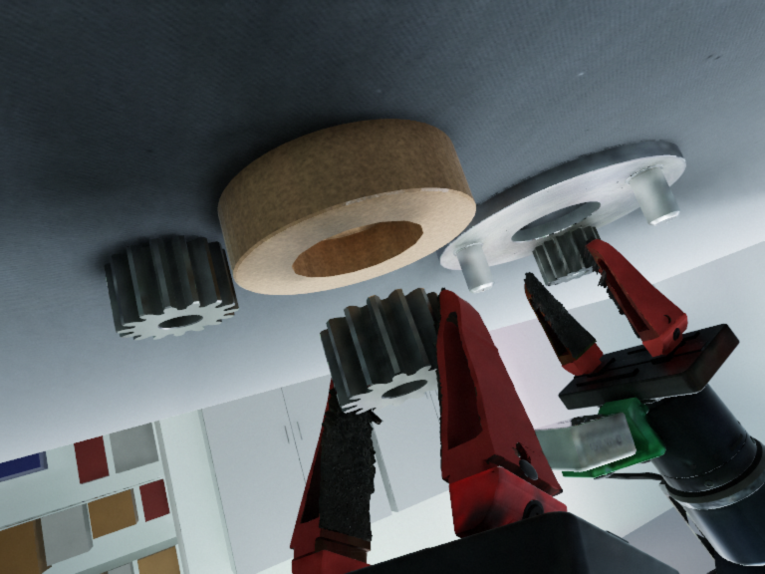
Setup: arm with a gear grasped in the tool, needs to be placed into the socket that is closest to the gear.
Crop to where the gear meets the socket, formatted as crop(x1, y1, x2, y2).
crop(190, 200, 460, 470)
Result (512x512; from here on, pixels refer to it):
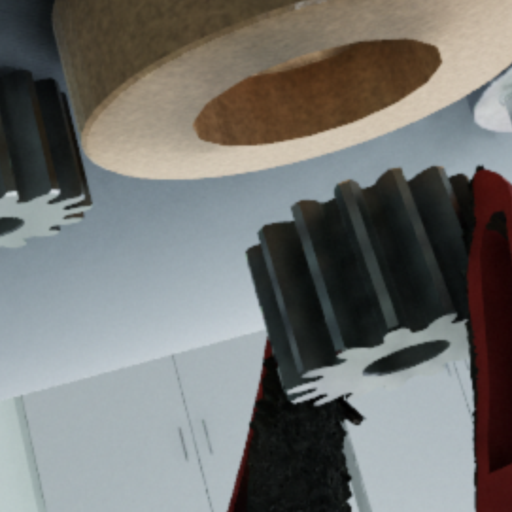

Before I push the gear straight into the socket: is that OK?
No. Swing the gear's tail end 12° away from the viewer, pivoting on its leading end. Then slide it straight in.

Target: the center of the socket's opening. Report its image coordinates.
(319, 97)

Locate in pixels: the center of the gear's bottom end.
(360, 225)

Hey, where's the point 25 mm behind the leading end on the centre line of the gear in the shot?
(406, 357)

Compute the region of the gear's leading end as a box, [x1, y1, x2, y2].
[244, 164, 471, 276]

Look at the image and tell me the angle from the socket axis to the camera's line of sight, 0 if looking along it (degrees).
72°

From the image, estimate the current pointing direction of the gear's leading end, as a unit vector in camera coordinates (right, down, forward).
[-0.31, -0.86, 0.41]

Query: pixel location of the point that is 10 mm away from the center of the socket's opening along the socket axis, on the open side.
(335, 147)

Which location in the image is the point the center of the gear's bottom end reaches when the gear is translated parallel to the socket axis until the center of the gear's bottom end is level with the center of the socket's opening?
(320, 97)
